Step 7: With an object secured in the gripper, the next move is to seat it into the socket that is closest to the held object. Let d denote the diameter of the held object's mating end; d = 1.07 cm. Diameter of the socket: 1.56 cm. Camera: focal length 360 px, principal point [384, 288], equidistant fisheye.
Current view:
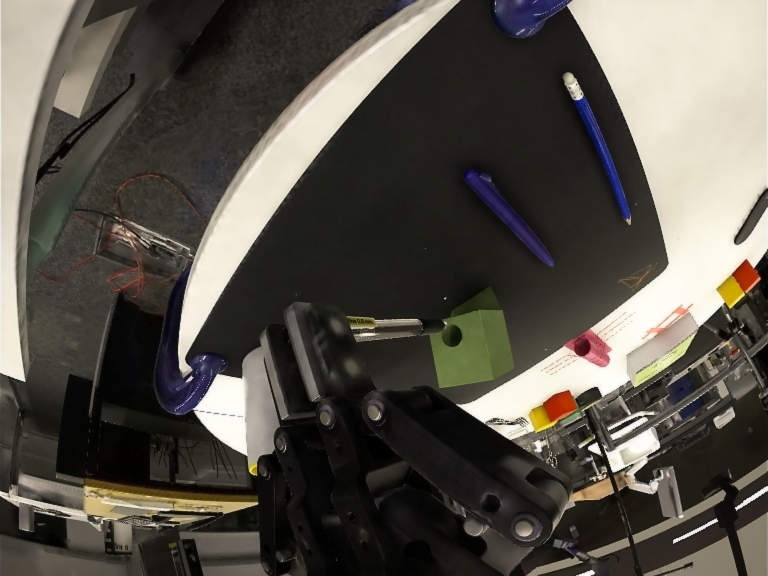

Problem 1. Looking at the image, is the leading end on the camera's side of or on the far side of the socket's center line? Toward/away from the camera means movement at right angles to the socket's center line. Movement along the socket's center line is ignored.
far side
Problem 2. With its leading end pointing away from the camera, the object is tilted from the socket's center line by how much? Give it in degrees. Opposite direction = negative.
0.7
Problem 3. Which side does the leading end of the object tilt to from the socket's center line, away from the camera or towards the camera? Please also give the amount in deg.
away, 0.7 degrees
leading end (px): [445, 325]
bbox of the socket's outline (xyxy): [441, 324, 462, 347]
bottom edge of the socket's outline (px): [452, 347]
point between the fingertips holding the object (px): [295, 318]
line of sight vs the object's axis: 25.5 degrees
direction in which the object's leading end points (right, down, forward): [0.58, 0.06, 0.82]
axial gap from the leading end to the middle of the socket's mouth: 5.2 mm
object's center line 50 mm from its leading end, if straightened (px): [405, 327]
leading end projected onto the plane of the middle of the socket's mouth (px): [448, 324]
